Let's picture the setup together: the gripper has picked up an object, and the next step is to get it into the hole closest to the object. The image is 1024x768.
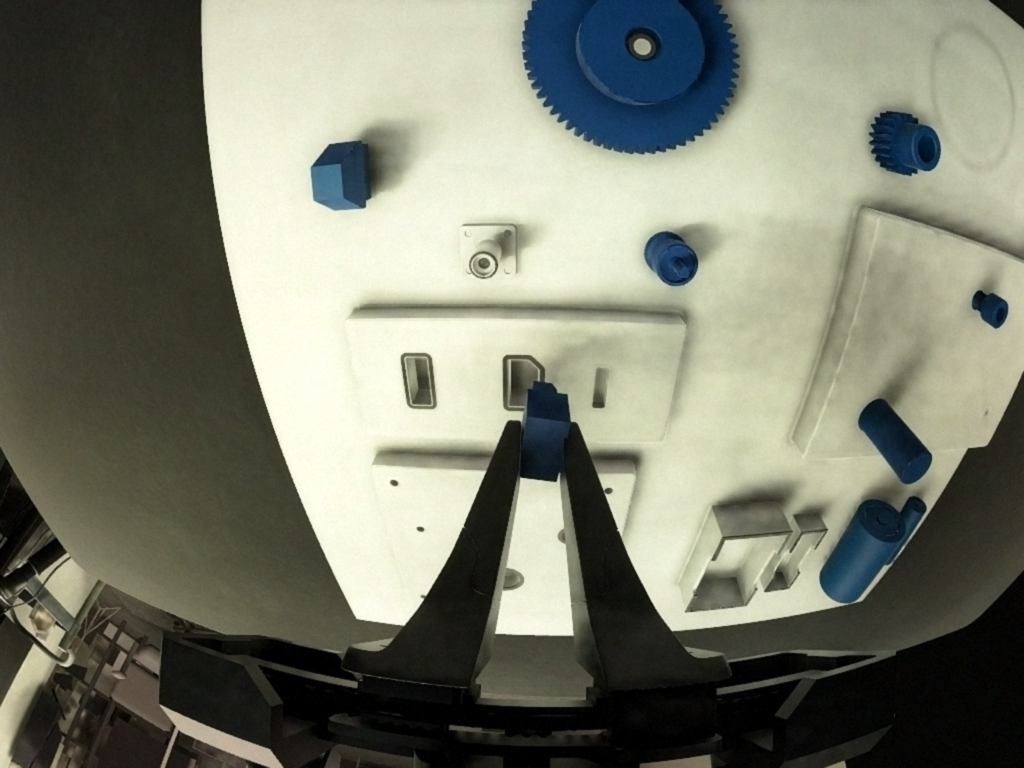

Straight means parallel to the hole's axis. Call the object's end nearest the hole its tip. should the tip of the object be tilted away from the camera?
no

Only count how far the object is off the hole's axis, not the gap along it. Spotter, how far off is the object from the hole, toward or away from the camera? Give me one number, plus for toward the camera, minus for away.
-1.4 mm

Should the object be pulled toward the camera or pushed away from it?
pulled

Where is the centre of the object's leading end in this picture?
(541, 404)

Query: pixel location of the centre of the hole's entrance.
(523, 384)

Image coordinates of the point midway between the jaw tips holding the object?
(537, 427)

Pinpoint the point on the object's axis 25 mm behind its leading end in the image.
(542, 448)

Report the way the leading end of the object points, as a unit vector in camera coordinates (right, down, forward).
[0.05, -0.46, 0.89]

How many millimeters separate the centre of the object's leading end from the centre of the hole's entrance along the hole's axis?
10.2 mm

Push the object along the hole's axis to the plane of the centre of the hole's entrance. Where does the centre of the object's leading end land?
(541, 388)
